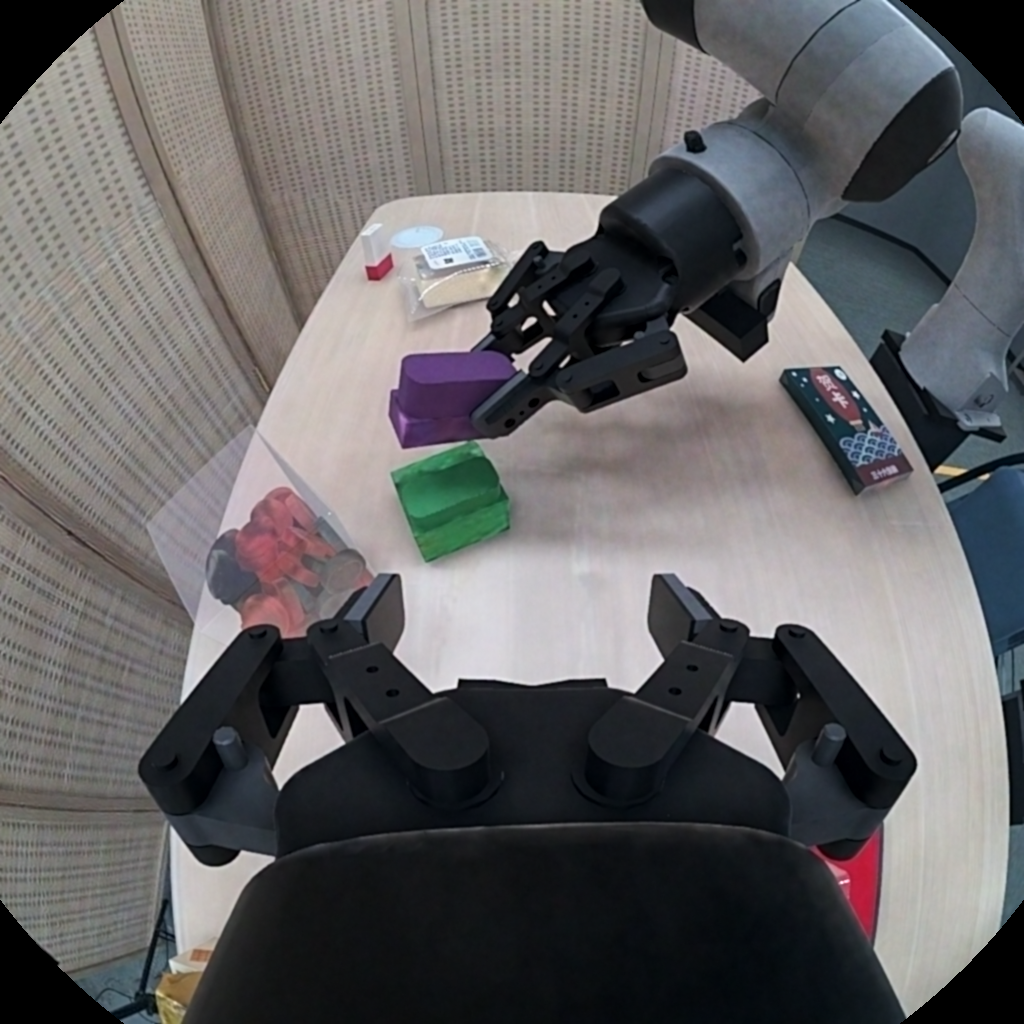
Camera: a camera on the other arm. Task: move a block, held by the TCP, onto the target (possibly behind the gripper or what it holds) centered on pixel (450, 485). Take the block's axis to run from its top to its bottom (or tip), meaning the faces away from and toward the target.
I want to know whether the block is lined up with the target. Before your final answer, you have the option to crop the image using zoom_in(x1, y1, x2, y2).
zoom_in(340, 370, 580, 610)
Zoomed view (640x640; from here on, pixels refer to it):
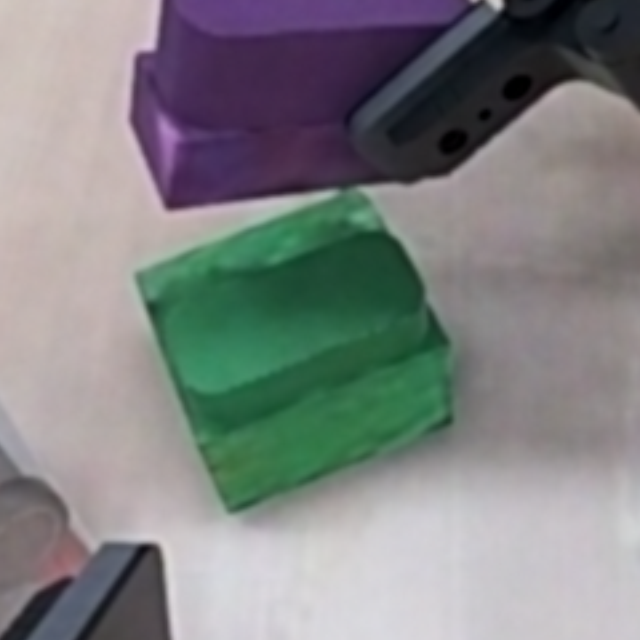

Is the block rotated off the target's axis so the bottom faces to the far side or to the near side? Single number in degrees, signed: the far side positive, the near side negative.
-8

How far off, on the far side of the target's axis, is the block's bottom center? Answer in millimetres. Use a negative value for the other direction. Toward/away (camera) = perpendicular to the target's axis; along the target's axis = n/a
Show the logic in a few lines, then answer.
Bottom at (290, 147), target at (293, 307)
Gap along the axis ≈ 31.9 mm
Pushed straight on, it lands at (307, 238)
Its miss has a component of 64.6 px to the far side
Scale that way ≈ 3.55 px/mm
Offset = 64.6 / 3.55 = 18.2 mm
Final answer: 18.2

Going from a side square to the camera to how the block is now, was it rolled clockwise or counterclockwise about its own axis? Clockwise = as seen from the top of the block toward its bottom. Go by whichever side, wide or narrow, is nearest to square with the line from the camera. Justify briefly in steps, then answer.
Across its bottom, its midline runs from (145, 164) to (423, 133)
Square to the camera, that would run from (143, 120) to (437, 175)
So it's rolled about 27° counterclockwise
Final answer: Counterclockwise

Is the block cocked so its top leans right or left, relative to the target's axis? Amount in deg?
17° right

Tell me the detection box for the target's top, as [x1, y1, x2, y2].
[162, 230, 424, 392]

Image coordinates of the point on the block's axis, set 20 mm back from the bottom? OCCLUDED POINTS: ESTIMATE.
(306, 69)

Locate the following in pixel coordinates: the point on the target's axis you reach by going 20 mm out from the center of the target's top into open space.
(281, 254)

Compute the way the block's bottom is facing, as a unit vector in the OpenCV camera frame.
[-0.25, 0.65, 0.72]

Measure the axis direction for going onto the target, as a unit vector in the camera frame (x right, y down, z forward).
[0.01, 0.51, 0.86]

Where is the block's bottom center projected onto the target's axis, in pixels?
(273, 219)

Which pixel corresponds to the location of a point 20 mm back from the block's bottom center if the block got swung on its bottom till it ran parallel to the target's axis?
(278, 80)

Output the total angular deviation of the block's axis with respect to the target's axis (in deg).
19
